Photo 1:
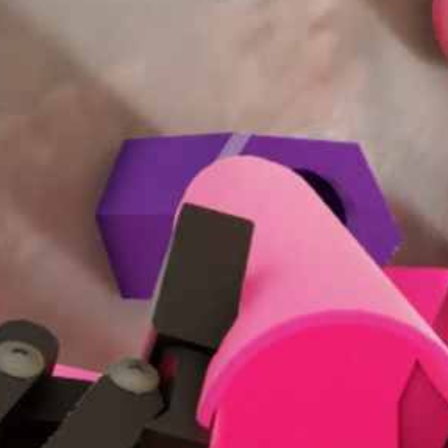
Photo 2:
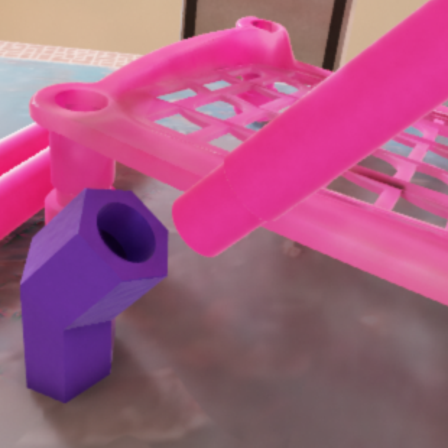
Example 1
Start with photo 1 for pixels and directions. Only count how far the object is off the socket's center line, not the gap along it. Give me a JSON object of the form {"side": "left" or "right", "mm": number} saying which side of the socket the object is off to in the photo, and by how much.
{"side": "left", "mm": 13.4}
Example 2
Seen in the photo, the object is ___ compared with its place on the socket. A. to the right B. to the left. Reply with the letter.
B
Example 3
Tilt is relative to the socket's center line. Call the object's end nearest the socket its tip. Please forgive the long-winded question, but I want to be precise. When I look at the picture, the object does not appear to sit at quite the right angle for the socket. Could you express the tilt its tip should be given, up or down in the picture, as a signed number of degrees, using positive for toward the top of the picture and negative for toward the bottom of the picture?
-4°
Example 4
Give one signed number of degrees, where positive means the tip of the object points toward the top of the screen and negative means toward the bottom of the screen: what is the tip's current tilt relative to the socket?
4
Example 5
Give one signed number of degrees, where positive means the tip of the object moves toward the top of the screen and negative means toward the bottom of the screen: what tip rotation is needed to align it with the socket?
-4
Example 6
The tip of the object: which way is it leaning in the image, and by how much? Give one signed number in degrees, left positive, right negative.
-4°
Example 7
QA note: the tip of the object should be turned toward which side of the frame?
Left
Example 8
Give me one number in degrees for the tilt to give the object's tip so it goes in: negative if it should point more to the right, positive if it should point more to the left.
+4°
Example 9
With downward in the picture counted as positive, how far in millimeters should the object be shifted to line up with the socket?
+4.0 mm
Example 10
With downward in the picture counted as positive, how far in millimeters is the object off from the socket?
-4.0 mm
